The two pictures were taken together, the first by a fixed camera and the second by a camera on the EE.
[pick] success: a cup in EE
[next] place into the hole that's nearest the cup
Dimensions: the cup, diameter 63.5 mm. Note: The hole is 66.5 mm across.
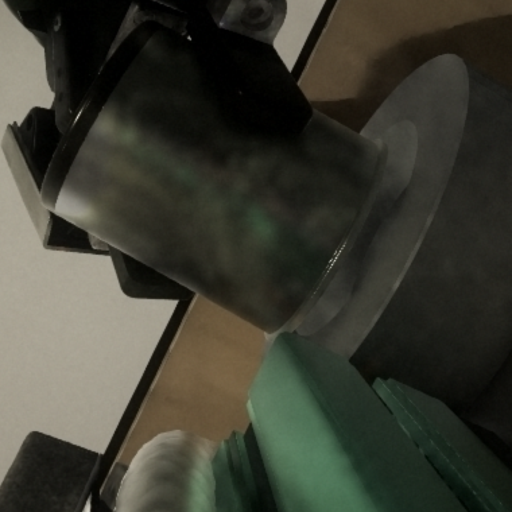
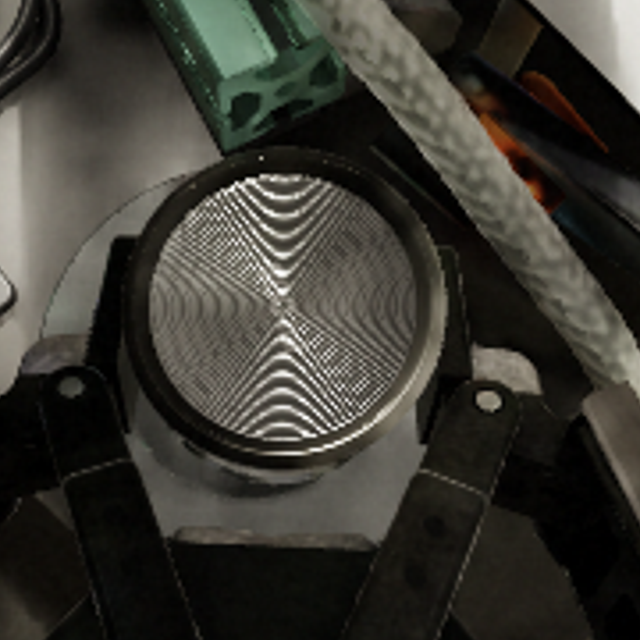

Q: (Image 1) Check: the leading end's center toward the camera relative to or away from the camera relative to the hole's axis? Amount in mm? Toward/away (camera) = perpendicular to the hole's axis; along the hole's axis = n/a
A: away, 1.3 mm

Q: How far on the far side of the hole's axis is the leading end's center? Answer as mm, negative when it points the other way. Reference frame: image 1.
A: 1.3

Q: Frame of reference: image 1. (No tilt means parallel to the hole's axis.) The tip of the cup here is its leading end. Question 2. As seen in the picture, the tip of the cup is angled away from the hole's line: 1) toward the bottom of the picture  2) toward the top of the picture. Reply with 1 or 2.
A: 1

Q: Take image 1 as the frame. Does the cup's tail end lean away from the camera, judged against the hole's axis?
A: yes

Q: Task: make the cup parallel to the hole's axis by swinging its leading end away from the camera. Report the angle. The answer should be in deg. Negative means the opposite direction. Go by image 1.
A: 3

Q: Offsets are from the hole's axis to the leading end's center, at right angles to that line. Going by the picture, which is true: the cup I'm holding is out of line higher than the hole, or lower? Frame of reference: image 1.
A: lower

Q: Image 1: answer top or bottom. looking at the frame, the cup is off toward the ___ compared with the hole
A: bottom

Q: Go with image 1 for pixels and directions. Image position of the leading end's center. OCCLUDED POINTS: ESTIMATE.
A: [328, 241]

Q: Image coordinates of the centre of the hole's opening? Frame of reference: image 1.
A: [351, 225]

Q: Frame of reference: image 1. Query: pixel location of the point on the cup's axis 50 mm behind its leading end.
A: [167, 149]

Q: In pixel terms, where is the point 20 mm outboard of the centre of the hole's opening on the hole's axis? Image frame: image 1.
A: [288, 193]

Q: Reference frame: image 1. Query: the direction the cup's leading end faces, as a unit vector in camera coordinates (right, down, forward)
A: [0.85, 0.49, 0.21]

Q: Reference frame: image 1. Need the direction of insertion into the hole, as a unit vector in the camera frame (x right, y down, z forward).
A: [0.85, 0.44, 0.27]

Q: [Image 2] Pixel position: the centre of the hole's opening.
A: [248, 366]

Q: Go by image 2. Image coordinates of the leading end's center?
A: [275, 355]

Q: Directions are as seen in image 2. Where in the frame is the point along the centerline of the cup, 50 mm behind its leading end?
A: [279, 324]

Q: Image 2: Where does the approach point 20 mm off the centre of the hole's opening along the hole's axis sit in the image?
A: [248, 350]

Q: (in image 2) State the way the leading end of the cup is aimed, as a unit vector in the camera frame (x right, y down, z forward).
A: [0.02, 0.09, 1.00]

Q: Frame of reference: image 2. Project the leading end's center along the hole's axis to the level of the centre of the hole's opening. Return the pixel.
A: [274, 358]

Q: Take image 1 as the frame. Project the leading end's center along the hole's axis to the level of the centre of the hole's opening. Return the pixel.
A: [339, 246]
